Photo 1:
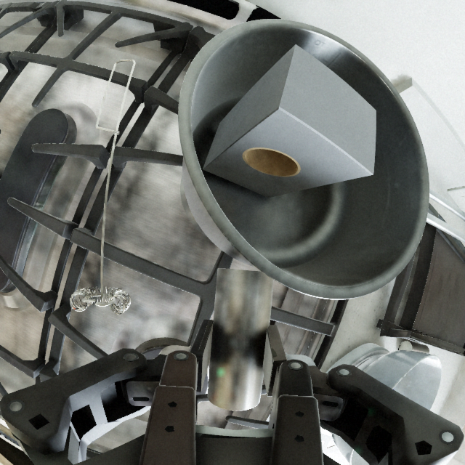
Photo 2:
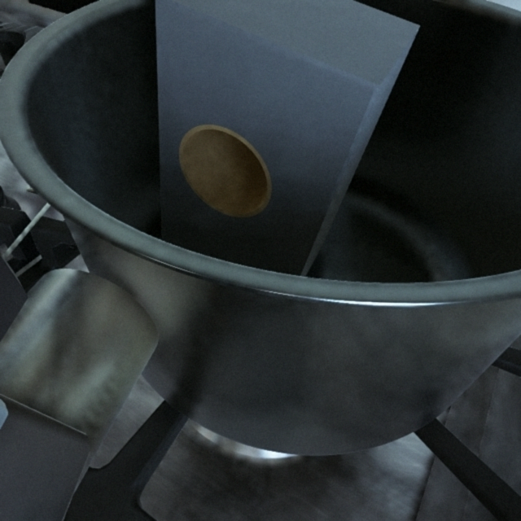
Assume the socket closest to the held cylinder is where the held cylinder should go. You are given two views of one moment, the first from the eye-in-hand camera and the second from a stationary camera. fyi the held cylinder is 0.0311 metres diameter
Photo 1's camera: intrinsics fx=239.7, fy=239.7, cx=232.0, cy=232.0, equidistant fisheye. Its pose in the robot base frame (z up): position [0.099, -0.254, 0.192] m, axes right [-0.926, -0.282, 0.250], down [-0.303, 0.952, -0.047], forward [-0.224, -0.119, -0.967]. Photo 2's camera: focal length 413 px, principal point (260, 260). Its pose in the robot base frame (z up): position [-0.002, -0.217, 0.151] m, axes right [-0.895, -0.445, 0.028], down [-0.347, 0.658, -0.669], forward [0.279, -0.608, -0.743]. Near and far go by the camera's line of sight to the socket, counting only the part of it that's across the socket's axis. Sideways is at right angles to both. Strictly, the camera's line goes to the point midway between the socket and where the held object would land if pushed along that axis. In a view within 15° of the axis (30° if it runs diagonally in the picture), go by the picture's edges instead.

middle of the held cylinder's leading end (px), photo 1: (246, 270)
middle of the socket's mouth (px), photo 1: (271, 163)
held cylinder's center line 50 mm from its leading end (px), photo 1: (238, 356)
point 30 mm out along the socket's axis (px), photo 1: (258, 209)
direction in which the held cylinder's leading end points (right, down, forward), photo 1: [0.09, -0.98, 0.16]
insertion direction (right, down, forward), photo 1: [0.28, -0.95, 0.12]
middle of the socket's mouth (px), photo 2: (223, 174)
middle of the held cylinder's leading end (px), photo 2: (99, 316)
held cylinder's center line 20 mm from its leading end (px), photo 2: (46, 388)
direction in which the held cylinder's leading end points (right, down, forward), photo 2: [0.27, -0.65, 0.71]
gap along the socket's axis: 64.5 mm
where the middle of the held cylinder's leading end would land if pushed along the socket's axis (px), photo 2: (229, 174)
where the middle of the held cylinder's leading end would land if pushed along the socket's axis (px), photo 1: (275, 164)
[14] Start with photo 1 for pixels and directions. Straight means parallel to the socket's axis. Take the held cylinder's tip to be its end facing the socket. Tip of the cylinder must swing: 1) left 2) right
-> 2
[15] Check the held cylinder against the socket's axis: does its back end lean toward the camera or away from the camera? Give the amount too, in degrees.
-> toward, 1 deg
